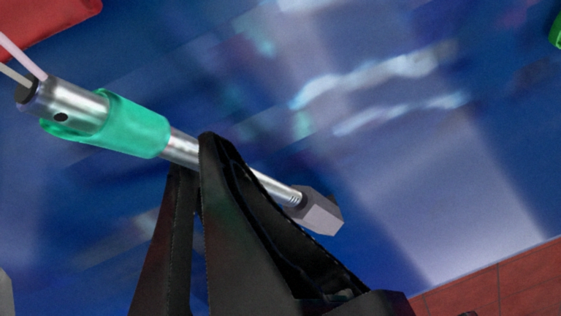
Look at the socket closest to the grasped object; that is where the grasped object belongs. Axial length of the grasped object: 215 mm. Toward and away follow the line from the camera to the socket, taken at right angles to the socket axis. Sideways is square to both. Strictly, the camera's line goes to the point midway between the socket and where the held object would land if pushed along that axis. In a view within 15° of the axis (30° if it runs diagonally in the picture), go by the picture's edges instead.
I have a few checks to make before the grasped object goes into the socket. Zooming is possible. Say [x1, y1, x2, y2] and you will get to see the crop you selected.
[240, 140, 340, 240]
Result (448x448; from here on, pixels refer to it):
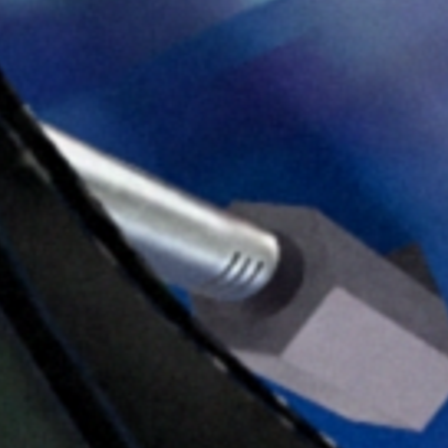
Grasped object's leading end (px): (241, 262)
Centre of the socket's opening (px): (256, 276)
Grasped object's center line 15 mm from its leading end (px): (177, 236)
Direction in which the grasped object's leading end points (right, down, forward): [0.48, 0.27, 0.83]
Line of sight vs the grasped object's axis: 29°
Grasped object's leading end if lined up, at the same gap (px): (229, 260)
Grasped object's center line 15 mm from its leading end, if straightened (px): (179, 225)
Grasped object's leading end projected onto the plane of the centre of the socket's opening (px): (268, 278)
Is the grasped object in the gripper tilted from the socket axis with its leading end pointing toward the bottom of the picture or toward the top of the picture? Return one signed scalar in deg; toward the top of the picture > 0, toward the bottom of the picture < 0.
4
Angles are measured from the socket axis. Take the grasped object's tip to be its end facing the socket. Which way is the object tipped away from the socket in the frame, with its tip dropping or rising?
rising
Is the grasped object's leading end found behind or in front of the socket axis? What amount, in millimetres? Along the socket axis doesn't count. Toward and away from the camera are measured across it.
1.6 mm in front
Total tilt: 5°
